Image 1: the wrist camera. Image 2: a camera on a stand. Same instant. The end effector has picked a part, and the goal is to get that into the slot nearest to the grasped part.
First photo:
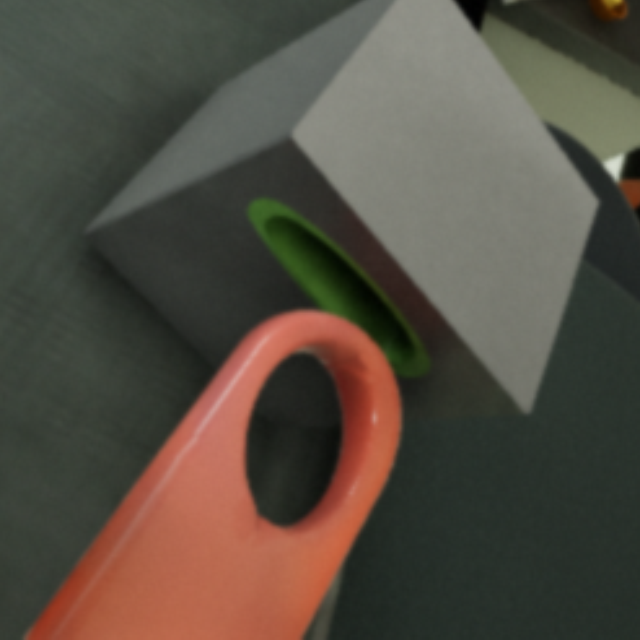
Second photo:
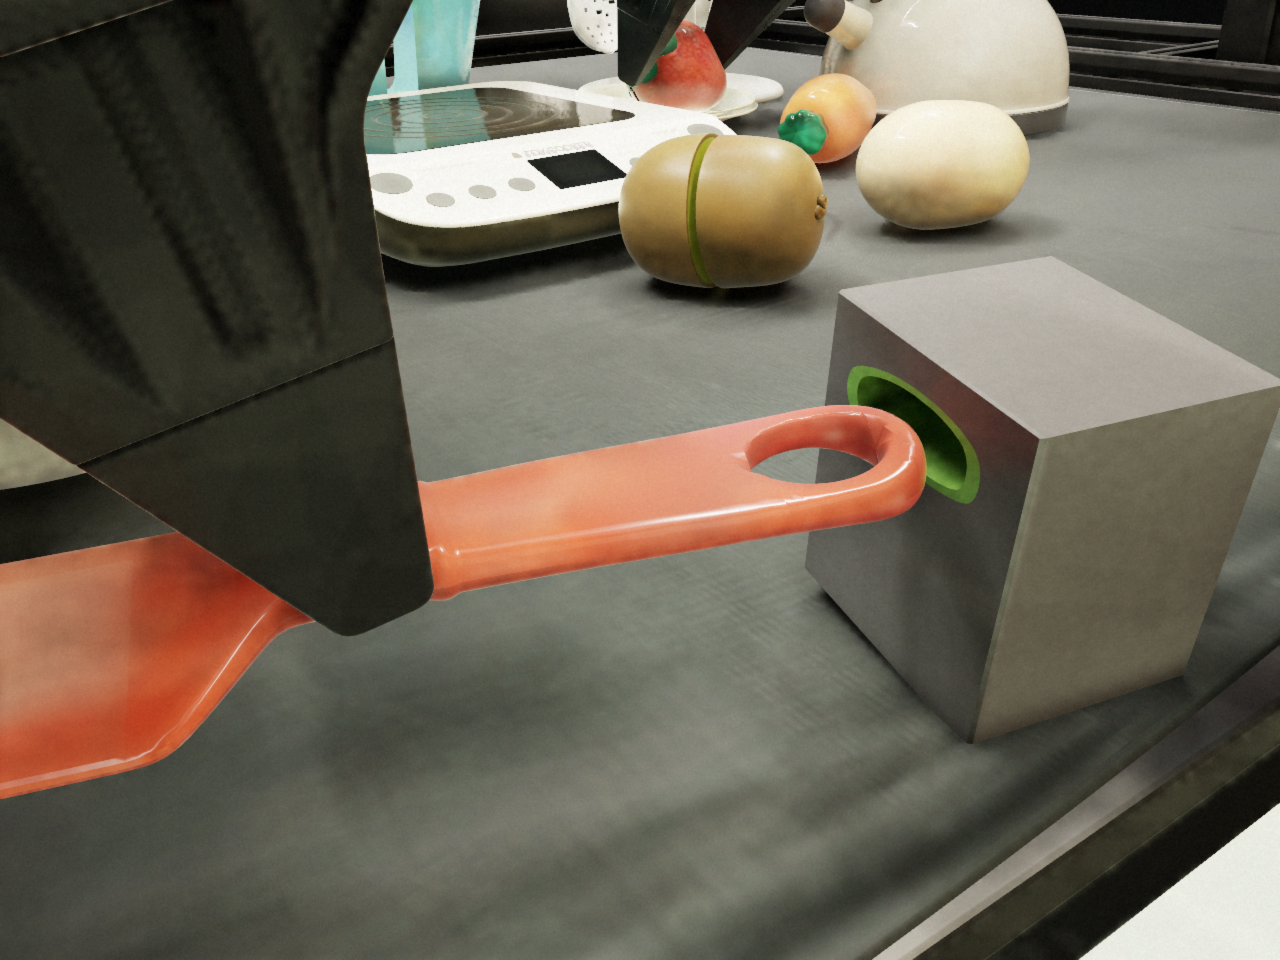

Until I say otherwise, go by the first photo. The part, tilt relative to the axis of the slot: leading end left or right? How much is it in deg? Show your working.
Leading end at (358, 340)
30 mm back along its center line: (223, 576)
If it were straight, that would be at (229, 581)
The difference has a component of 7.6 px left
At about 10.46 px/mm, that's 7.6 / 10.46 = 0.7 mm
Its tail end leans asin(0.7 / 30) = 1° that way, so its leading end points right
So: right, 1 degree
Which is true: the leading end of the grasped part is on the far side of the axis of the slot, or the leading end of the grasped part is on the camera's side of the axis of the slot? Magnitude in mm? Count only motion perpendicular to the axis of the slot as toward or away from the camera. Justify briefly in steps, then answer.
The first photo: leading end at (358, 340), slot at (342, 291)
The second photo: leading end at (910, 445), slot at (908, 426)
Let g be the gap along the axis, d the offset away from the first photo's camera, and s the offset to the right in the first photo
s ≈ 4.7 mm
In the first photo it looks 3.9 mm out along the axis: 0.84 g + 0.54 d - 0.02 s = 3.9
In the second photo it looks 2.5 mm across the axis (down is positive): 1.0 d + 0.08 s = 2.5
Solving: g = 3.4 mm, d = 2.1 mm
So: far side, 2.1 mm
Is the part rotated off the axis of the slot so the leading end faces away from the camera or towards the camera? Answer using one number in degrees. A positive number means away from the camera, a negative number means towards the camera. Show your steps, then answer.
If it were straight, the part would be seen about 60° from end-on
It's seen about 59° from end-on
Its tail end leans 60 - 59 = 1° towards the camera, so its leading end points away from the camera
So: 1
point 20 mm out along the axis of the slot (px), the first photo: (261, 429)
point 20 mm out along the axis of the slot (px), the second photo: (782, 453)
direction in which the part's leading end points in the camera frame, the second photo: [0.93, -0.18, 0.32]
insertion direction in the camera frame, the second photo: [0.92, -0.19, 0.34]
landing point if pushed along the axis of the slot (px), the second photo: (930, 441)
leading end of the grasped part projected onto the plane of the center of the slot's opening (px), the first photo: (370, 319)
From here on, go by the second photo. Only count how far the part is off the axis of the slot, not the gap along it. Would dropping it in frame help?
No
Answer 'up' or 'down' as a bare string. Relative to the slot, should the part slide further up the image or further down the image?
up
